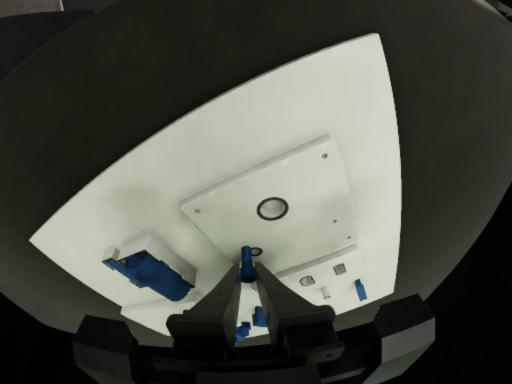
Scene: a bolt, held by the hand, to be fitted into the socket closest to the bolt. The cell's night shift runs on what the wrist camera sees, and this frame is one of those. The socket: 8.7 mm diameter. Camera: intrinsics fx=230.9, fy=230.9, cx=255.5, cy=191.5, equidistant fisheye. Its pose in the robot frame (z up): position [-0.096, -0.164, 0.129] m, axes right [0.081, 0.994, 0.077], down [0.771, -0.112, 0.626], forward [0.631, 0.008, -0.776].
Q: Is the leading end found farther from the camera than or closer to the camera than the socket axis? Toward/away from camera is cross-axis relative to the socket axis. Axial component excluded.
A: closer
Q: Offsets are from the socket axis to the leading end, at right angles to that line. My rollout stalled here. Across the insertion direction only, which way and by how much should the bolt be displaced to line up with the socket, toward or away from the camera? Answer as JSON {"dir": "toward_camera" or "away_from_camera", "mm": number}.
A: {"dir": "away_from_camera", "mm": 6.3}
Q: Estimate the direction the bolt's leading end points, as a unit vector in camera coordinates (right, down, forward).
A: [-0.08, -0.61, 0.79]
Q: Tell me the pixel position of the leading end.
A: x=246, y=248
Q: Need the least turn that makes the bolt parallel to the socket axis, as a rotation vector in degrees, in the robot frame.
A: [0, 1, 0]
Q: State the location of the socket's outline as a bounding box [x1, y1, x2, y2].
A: [249, 248, 260, 255]
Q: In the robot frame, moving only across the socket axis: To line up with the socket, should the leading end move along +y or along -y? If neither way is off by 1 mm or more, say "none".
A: +y
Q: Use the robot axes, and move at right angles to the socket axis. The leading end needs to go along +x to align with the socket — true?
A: yes
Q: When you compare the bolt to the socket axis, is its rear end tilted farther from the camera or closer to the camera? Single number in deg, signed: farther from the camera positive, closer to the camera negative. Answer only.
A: -1
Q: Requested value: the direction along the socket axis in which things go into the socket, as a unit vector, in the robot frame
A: [0.00, 0.00, -1.00]
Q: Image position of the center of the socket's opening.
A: x=254, y=252
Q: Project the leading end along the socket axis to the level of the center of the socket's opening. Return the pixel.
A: x=246, y=248
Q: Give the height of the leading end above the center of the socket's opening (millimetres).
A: 0.7
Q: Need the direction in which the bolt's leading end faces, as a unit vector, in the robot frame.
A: [0.02, 0.00, -1.00]
